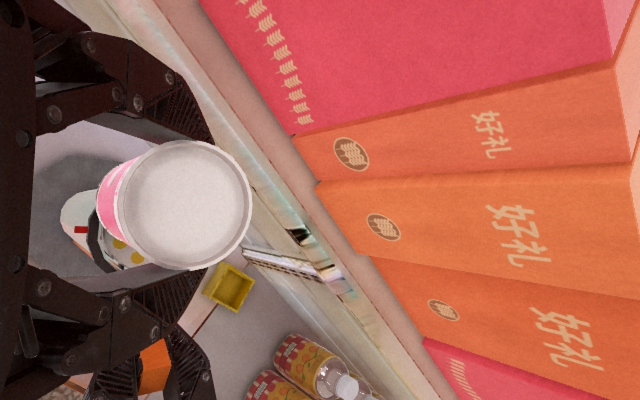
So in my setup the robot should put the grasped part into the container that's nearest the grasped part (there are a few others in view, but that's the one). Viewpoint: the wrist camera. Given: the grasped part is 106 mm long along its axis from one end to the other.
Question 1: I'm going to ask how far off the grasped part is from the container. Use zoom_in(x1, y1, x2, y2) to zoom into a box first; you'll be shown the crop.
zoom_in(40, 80, 270, 310)
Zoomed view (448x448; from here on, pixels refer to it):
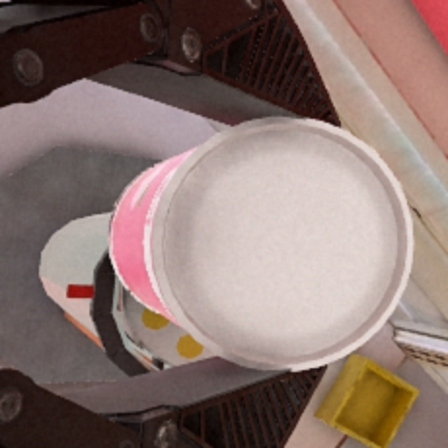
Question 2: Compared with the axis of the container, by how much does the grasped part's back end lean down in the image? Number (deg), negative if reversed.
0
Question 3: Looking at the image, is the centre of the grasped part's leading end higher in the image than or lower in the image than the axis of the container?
higher
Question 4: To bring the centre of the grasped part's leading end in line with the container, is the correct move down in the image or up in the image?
down
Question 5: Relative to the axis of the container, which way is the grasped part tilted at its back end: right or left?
left
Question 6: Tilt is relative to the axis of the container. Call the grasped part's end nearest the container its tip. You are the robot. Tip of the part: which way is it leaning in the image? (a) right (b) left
a
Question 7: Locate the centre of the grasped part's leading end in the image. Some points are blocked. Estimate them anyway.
(206, 237)
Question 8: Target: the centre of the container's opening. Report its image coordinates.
(217, 296)
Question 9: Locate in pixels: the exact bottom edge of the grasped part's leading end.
(206, 322)
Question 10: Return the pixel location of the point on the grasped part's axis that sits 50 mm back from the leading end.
(240, 240)
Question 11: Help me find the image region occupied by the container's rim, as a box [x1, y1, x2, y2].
[114, 207, 304, 384]
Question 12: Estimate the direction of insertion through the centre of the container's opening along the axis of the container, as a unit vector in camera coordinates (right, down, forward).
[-0.64, 0.00, 0.77]
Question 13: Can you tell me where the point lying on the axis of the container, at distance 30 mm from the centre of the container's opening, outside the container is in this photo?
(241, 302)
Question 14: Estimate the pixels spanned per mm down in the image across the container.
2.7
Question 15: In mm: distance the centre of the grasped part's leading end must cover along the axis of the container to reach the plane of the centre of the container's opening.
Hard to tell at this size: roughly 0 to 18 mm. A closer look would settle it.
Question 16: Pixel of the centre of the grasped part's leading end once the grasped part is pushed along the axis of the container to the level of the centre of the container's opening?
(203, 237)
